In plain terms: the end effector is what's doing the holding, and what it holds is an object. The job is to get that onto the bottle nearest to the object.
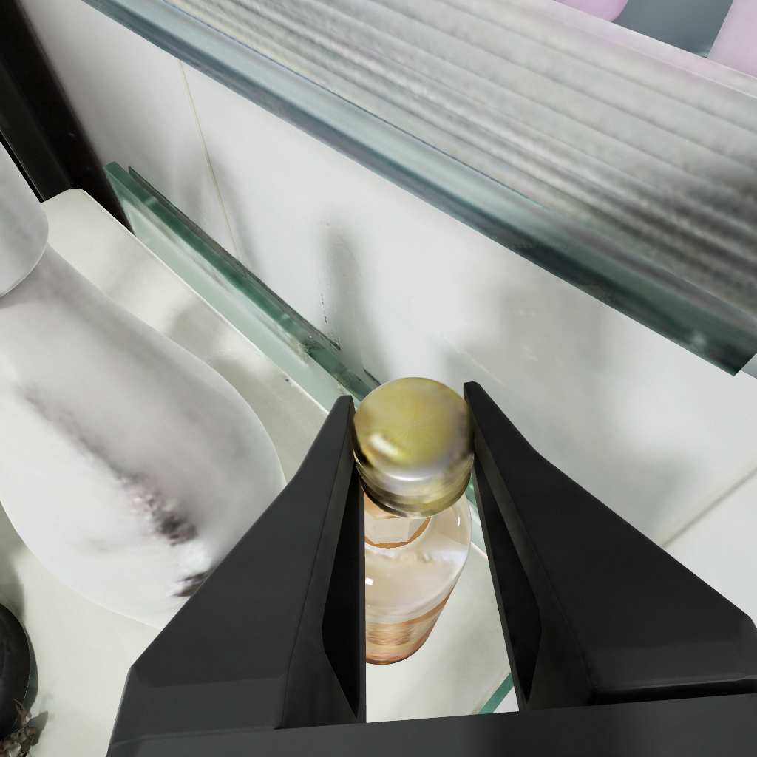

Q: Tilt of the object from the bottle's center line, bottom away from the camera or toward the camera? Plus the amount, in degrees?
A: Toward, 0.9 deg

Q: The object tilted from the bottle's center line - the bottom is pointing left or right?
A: Right

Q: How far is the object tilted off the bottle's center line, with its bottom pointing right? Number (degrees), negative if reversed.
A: 4.5

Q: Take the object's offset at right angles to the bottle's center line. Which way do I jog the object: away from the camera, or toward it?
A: toward

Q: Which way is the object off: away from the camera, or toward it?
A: away
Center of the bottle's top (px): (387,483)
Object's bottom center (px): (413,463)
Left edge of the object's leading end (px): (357,461)
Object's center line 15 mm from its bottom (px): (411,432)
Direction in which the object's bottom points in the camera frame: [0.08, 0.55, 0.83]
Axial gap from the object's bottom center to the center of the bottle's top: 5.5 mm
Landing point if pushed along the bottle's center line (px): (412,473)
